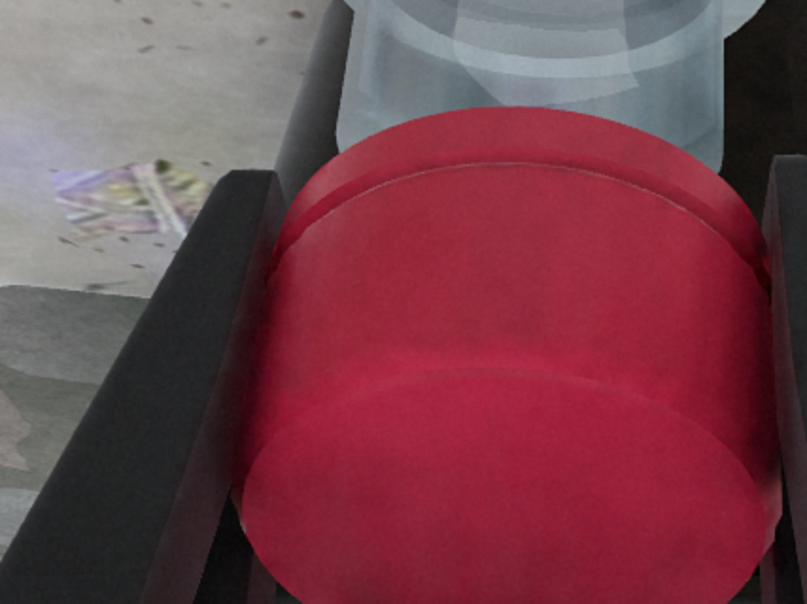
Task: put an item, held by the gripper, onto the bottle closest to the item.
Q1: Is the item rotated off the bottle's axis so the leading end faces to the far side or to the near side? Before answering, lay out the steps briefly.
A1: If it were straight, the item would be seen about 65° from end-on
It's seen about 51° from end-on
Its rear end leans 65 - 51 = 14° to the near side, so its leading end points to the far side
Answer: far side
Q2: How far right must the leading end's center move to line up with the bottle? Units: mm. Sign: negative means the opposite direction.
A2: -0.3
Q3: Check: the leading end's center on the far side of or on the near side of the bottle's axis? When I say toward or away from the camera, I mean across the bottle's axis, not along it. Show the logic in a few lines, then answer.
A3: Leading end at (524, 281), bottle at (529, 151)
Gap along the axis ≈ 7.2 mm
Pushed straight on, it lands at (532, 181)
Its miss has a component of 29.6 px to the far side
Scale that way ≈ 7.43 px/mm
Offset = 29.6 / 7.43 = 4.0 mm
Answer: far side
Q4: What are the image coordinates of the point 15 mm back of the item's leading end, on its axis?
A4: (507, 487)
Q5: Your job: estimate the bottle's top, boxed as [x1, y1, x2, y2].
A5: [336, 47, 721, 239]
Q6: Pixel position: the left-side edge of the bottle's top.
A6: (334, 137)
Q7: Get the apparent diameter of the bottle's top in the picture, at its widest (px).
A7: 387 px
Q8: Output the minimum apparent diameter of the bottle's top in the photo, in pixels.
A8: 190 px
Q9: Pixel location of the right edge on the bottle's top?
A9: (723, 165)
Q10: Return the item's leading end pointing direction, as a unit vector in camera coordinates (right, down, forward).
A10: [0.02, -0.62, 0.79]
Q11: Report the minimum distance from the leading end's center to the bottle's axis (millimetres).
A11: 4.0 mm
